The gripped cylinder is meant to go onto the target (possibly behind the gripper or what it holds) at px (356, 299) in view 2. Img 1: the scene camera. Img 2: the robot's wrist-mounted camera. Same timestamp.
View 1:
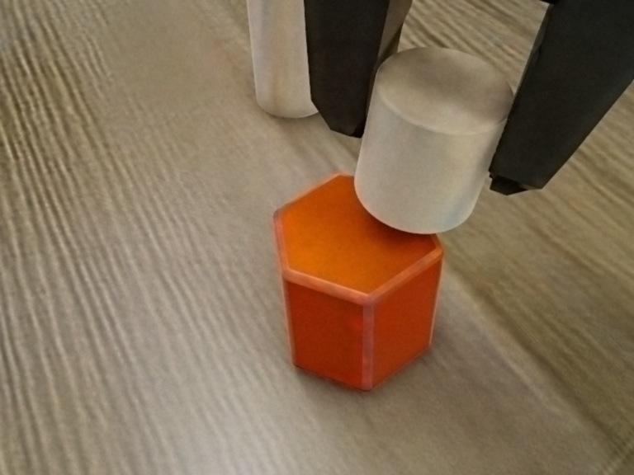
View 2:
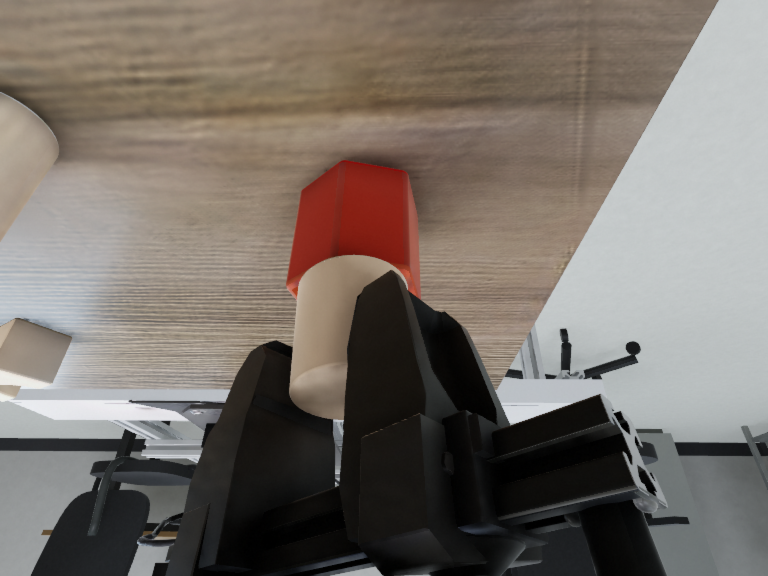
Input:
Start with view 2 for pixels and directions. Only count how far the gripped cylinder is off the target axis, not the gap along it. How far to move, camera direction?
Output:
15 mm away from the camera.
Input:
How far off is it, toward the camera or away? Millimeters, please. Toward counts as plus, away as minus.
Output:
+15 mm
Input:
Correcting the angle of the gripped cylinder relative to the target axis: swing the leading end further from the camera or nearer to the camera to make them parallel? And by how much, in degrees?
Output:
nearer, 7°
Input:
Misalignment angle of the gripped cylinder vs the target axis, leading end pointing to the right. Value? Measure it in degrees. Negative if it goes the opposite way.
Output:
-3
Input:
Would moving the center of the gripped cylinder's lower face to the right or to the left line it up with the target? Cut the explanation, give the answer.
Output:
right
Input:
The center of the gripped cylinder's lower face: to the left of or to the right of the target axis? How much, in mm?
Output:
left, 1 mm
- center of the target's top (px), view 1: [355, 229]
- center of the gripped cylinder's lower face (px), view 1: [414, 189]
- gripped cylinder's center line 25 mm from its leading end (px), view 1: [438, 105]
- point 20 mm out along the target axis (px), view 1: [356, 167]
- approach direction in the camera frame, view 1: [0.04, 0.67, 0.74]
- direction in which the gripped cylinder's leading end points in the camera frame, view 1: [-0.09, 0.66, 0.75]
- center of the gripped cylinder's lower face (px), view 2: [353, 291]
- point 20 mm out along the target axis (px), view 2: [353, 361]
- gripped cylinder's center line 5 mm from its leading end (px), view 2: [353, 306]
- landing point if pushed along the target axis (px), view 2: [354, 270]
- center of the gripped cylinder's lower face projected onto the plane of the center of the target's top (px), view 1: [412, 208]
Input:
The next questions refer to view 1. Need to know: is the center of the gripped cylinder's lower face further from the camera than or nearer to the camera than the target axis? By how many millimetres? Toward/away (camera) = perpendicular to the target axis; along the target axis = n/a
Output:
further, 8 mm
